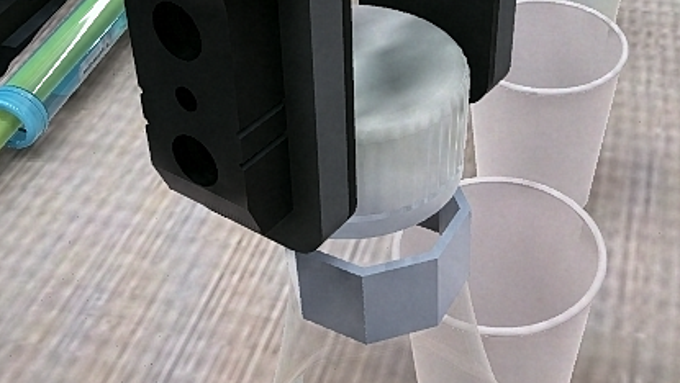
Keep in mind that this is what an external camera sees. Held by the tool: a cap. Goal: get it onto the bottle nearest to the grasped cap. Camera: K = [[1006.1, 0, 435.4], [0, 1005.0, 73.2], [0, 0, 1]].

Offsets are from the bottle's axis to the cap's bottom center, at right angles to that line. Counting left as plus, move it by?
-3.0 mm
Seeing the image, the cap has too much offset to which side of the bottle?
The left
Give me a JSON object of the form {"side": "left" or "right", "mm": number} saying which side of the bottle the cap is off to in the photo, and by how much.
{"side": "left", "mm": 3.0}
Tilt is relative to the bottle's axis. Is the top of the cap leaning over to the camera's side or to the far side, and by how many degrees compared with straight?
To the far side, 3.0 degrees.
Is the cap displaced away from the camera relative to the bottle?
Yes
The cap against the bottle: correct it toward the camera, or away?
toward the camera
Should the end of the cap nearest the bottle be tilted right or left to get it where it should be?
right
